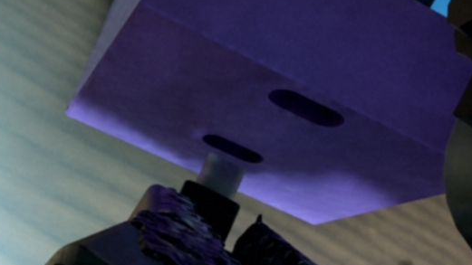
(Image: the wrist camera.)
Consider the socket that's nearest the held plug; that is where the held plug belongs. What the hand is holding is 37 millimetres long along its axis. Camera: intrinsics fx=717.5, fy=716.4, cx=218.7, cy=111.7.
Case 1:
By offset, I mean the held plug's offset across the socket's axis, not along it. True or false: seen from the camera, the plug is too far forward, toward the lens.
True

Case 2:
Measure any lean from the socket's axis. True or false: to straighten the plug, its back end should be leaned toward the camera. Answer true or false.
true

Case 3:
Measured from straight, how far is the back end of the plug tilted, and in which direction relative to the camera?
7.8°, away from the camera

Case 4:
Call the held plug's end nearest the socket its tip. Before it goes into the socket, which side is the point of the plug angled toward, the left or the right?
It's angled toward the right.
